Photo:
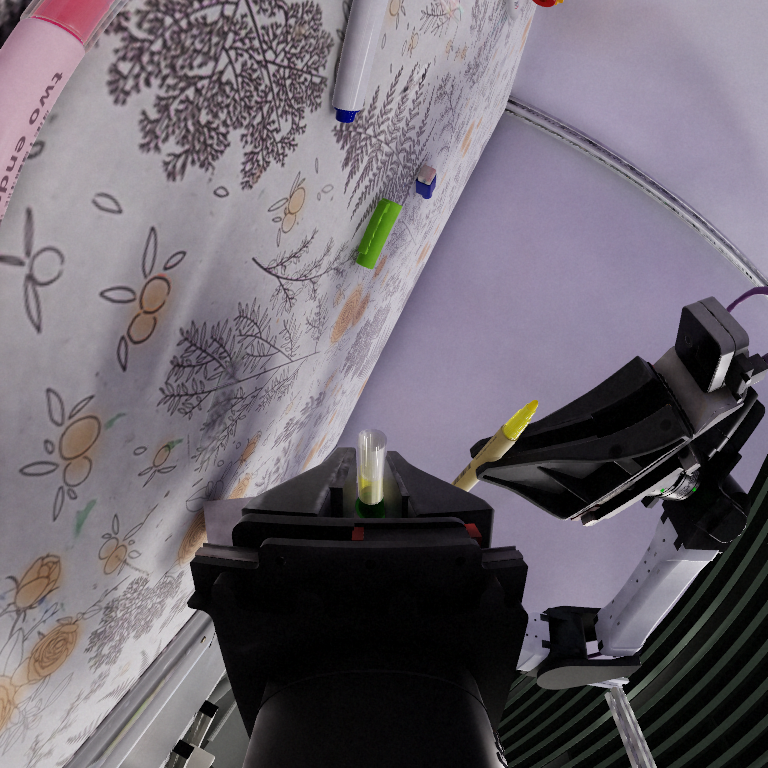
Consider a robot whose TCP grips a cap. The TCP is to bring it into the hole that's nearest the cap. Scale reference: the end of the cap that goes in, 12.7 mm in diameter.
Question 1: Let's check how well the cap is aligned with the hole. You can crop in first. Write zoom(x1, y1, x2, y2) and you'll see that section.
zoom(330, 400, 470, 540)
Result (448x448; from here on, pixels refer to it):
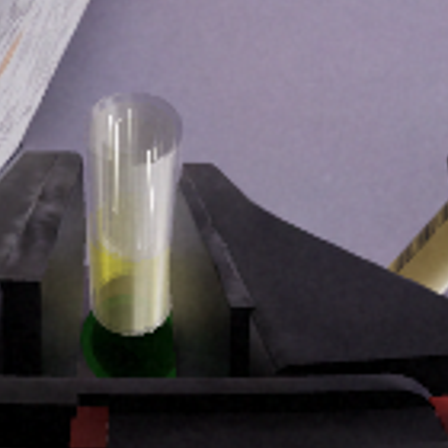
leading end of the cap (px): (131, 302)
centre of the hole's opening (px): (135, 344)
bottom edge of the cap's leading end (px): (130, 335)
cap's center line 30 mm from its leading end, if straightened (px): (190, 210)
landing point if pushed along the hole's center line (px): (115, 326)

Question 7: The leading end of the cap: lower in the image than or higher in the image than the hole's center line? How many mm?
higher, 2.7 mm

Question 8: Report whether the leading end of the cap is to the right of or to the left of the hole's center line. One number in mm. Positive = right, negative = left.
-3.3

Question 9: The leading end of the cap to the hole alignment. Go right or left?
right

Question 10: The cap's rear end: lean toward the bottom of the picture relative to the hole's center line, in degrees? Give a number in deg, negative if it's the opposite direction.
-10

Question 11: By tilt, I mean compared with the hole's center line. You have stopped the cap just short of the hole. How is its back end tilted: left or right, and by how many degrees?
Left, 15°

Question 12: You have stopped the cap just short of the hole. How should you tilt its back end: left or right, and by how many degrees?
Right, 15°
